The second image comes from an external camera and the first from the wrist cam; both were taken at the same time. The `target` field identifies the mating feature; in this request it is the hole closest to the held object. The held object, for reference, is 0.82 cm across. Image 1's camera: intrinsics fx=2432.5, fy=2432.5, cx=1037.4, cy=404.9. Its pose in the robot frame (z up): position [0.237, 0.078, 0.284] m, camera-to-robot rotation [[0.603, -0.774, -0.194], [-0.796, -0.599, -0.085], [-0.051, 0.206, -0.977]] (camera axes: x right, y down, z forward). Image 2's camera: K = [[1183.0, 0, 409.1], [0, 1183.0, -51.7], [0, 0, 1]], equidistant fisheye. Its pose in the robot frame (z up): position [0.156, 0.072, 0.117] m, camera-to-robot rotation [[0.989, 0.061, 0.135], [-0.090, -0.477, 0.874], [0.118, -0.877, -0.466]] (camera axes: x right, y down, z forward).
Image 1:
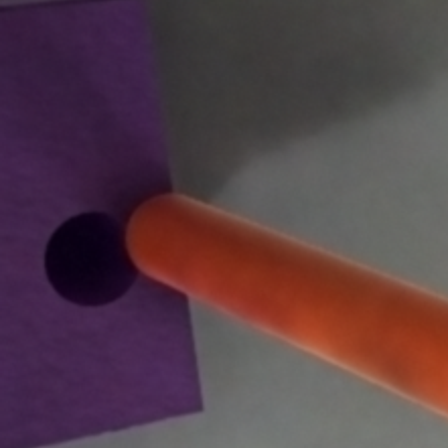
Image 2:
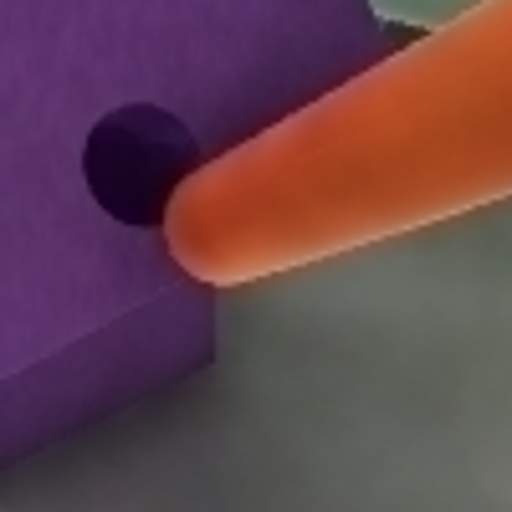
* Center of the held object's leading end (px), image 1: (168, 236)
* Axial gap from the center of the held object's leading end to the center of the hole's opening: 3.2 mm
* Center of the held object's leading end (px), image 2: (219, 226)
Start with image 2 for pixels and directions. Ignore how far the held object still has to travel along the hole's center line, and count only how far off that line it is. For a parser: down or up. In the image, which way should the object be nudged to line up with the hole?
up
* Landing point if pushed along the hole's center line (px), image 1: (155, 231)
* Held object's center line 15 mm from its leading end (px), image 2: (312, 185)
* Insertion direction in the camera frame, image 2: [-0.51, 0.34, 0.79]
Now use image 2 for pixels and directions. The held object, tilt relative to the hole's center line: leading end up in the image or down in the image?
Down
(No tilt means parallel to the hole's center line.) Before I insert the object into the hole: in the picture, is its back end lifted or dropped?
Lifted
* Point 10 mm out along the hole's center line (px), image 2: (194, 137)
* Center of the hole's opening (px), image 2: (144, 165)
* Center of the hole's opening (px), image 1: (93, 259)
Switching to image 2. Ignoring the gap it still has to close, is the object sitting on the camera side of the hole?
No
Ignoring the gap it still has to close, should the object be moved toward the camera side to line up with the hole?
Yes
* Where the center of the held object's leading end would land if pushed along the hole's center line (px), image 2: (202, 232)
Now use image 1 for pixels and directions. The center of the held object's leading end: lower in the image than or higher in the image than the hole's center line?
Higher
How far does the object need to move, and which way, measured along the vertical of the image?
4.6 mm toward the bottom
